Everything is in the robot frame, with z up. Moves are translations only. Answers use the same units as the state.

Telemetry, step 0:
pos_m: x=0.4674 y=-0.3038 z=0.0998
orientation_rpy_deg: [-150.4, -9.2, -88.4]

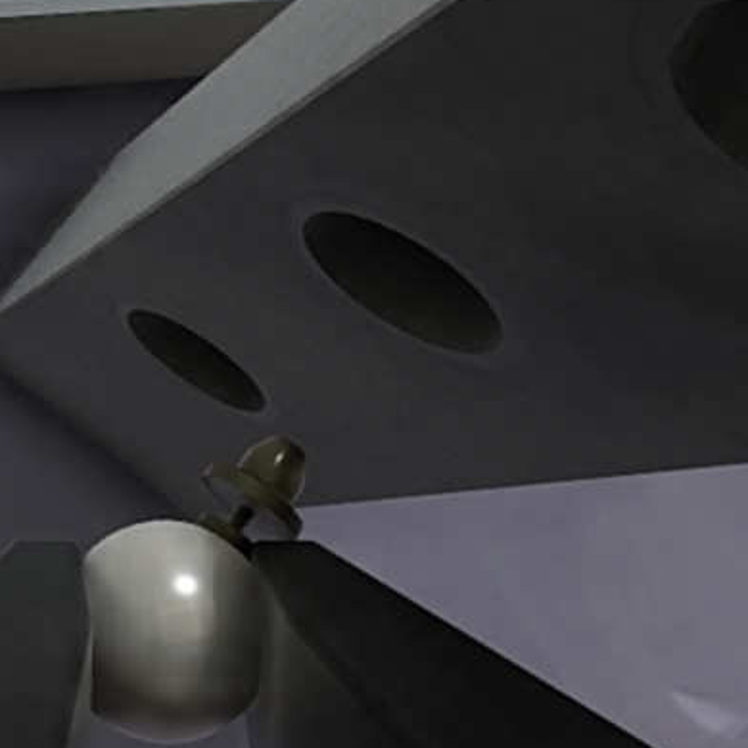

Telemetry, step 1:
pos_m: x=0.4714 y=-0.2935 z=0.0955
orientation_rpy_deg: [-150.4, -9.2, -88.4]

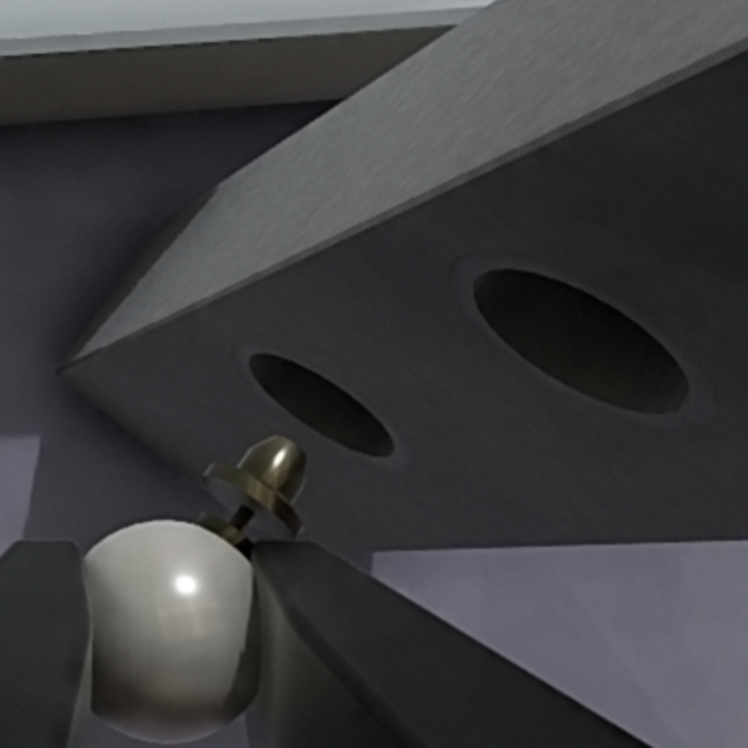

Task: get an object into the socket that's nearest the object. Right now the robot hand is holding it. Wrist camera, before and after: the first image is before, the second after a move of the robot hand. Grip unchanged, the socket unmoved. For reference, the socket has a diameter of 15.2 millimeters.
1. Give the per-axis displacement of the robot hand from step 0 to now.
x=0.0040 y=0.0103 z=-0.0043
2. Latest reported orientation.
[-150.4, -9.2, -88.4]
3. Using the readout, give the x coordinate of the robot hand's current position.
0.4714
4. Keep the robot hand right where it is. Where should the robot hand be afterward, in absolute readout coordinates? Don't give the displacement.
x=0.4714 y=-0.2935 z=0.0955
